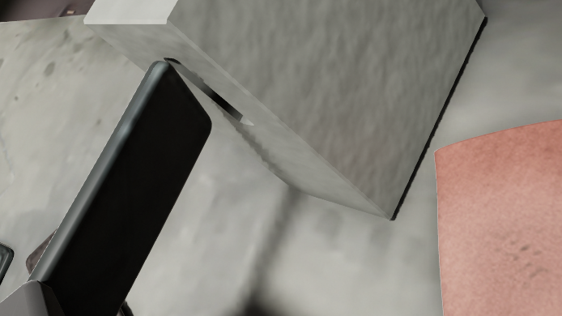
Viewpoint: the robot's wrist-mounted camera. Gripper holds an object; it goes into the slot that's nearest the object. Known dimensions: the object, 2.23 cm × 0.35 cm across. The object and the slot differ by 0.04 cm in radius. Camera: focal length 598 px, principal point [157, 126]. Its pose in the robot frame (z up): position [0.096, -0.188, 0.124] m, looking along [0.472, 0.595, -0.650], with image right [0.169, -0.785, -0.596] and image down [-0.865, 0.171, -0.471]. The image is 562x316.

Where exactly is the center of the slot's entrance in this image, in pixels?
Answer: [210, 93]
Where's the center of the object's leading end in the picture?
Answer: [188, 90]
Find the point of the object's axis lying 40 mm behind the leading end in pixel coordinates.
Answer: [71, 301]
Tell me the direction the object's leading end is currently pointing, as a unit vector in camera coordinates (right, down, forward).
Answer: [0.47, -0.84, 0.27]
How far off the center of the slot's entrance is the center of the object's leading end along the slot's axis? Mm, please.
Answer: 2.8 mm
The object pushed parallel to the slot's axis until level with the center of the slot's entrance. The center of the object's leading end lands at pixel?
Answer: [195, 77]
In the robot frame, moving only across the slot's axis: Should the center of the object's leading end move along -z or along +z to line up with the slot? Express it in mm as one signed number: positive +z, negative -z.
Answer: -5.7
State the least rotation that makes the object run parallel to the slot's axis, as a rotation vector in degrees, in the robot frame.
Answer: [-1, -3, -4]
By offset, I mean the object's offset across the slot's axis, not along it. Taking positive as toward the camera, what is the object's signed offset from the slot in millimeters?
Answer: +4.3 mm
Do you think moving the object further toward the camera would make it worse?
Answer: Yes
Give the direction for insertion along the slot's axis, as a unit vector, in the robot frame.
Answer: [0.91, -0.42, 0.00]
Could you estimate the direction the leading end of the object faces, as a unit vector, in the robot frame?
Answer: [0.93, -0.35, -0.06]
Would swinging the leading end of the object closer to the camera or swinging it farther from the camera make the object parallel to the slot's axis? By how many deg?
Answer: closer, 5°
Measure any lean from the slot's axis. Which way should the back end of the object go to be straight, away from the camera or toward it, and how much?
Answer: Away from the camera, 5 degrees.
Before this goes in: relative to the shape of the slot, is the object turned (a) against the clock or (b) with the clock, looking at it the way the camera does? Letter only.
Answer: b
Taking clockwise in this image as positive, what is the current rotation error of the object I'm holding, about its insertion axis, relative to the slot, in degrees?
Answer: +19°
